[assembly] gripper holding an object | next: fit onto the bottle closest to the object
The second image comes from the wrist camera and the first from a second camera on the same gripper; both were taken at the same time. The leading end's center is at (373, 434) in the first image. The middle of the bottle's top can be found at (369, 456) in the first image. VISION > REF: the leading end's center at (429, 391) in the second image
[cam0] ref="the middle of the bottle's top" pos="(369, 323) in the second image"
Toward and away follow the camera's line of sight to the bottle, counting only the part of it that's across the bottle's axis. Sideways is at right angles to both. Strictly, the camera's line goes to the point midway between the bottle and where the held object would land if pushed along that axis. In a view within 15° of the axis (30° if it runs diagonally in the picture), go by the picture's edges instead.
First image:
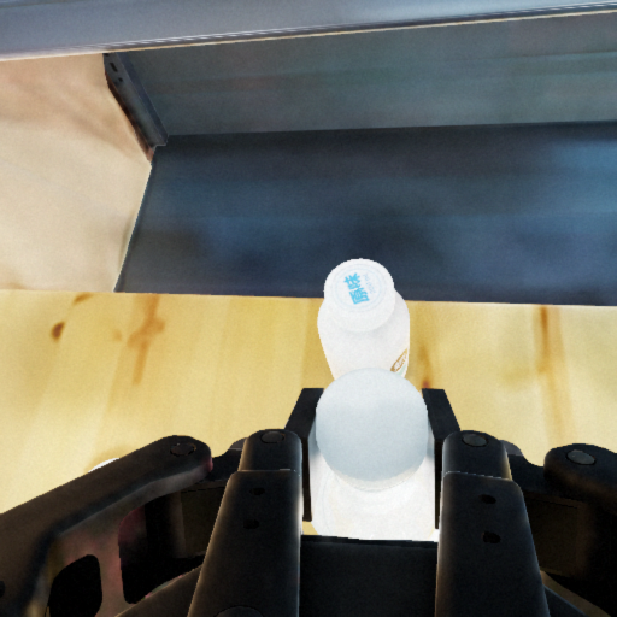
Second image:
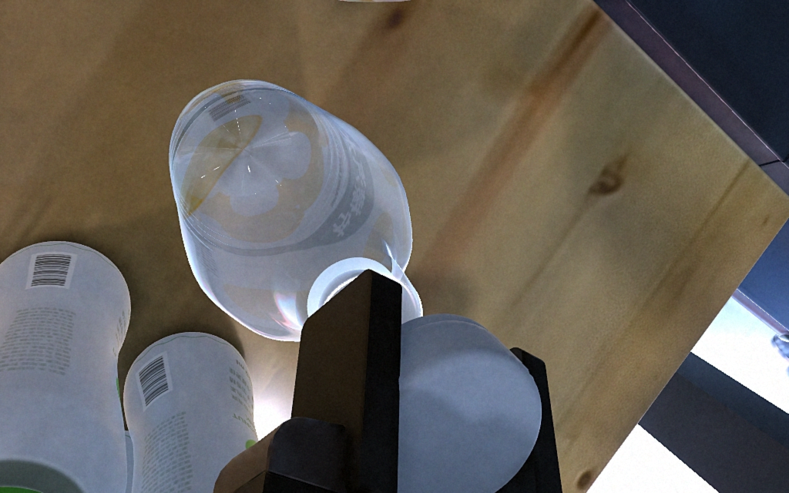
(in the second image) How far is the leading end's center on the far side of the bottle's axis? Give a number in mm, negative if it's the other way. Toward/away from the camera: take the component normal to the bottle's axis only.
1.7
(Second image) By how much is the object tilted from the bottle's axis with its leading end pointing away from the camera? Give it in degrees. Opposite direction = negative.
0.8
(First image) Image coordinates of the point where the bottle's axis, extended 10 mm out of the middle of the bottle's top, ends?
(368, 450)
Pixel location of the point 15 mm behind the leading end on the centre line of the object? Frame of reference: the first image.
(370, 420)
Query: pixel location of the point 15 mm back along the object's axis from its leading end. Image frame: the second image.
(464, 435)
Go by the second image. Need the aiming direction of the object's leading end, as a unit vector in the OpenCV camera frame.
[-0.33, -0.29, 0.90]
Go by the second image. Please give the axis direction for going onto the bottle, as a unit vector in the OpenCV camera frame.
[-0.32, -0.31, 0.89]
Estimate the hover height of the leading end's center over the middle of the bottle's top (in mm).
29.0 mm
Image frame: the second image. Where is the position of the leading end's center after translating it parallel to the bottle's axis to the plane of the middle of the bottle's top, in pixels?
(379, 324)
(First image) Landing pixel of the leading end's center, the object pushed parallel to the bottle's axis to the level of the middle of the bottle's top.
(376, 453)
